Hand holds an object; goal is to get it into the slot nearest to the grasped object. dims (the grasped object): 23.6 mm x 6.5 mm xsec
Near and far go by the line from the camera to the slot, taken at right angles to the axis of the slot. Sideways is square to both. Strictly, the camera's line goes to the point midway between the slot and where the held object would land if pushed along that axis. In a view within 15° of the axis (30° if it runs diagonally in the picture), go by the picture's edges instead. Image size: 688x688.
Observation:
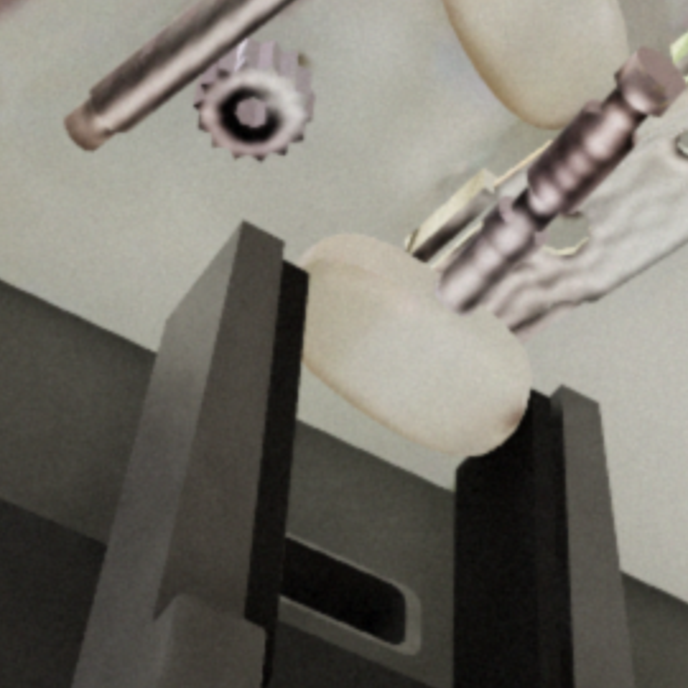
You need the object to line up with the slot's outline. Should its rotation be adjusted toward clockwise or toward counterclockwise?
It should be adjusted toward counterclockwise.
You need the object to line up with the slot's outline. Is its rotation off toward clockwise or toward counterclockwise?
It's off toward clockwise.
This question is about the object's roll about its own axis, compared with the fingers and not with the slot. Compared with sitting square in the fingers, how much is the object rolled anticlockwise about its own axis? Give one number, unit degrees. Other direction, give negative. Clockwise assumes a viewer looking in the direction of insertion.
-12
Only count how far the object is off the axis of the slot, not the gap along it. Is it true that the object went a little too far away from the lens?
No
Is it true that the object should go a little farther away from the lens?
Yes
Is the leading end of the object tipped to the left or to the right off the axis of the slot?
left
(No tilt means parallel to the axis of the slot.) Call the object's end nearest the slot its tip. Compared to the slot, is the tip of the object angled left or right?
Left.
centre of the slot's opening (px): (293, 569)
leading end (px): (361, 395)
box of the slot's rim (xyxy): [172, 488, 406, 650]
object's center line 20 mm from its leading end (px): (494, 247)
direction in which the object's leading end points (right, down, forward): [-0.56, 0.64, 0.53]
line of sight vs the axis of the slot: 51 deg
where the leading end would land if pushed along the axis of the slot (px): (239, 549)
